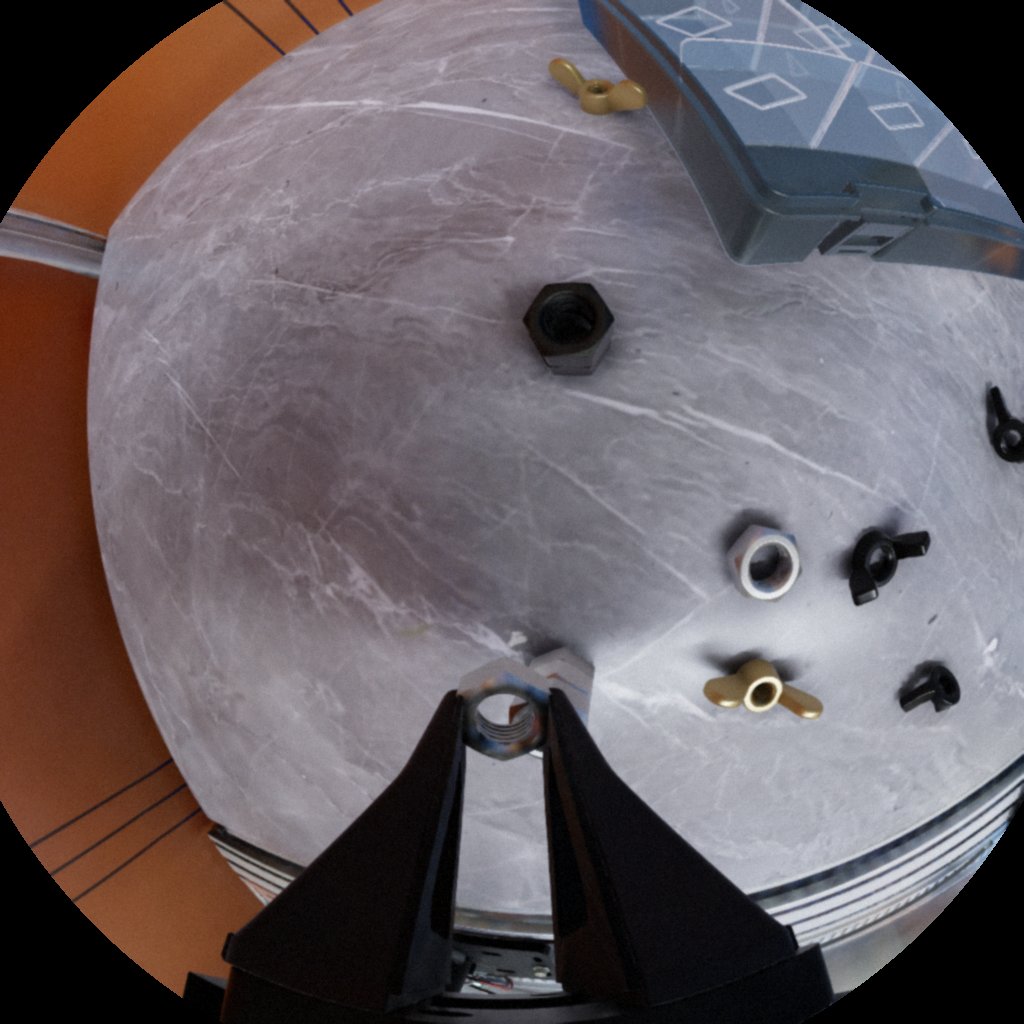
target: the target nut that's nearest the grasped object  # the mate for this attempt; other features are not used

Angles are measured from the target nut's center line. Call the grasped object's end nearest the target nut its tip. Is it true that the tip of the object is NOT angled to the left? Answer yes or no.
no

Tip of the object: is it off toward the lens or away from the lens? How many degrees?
Away from the lens, 9°

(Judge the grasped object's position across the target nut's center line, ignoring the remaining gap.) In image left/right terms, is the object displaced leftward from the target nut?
Yes

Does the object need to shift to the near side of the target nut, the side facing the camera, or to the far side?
far

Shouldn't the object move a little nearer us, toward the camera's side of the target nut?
No

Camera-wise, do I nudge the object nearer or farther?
farther
